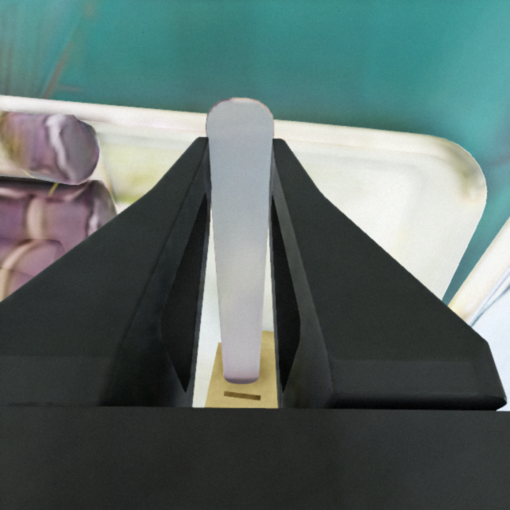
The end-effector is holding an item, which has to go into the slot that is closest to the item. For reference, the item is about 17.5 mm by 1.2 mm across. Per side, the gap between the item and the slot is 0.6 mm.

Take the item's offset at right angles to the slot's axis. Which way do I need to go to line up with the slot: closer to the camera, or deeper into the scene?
Closer to the camera.
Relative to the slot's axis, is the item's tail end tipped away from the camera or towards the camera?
away
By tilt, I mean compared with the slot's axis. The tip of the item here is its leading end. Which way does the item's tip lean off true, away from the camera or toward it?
Toward
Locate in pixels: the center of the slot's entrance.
(242, 395)
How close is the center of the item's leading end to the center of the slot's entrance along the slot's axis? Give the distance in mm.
1.9 mm
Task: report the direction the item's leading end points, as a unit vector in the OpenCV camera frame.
[-0.02, 0.69, 0.72]
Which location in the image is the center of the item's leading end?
(241, 383)
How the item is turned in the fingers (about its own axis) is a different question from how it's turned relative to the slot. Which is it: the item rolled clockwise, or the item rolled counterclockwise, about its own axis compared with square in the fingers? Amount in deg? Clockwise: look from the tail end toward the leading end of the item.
0.0°
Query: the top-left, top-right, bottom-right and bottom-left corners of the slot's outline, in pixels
(224, 391), (260, 395), (260, 400), (223, 395)
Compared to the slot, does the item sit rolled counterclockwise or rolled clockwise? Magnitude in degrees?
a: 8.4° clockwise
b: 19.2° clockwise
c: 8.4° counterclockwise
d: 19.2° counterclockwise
c
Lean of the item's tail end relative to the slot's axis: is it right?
yes
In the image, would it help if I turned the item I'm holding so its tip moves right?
Yes
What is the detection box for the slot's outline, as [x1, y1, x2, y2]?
[223, 391, 260, 400]
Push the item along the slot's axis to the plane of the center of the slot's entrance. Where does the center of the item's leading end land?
(241, 384)
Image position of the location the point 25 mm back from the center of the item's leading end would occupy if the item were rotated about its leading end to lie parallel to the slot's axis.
(236, 364)
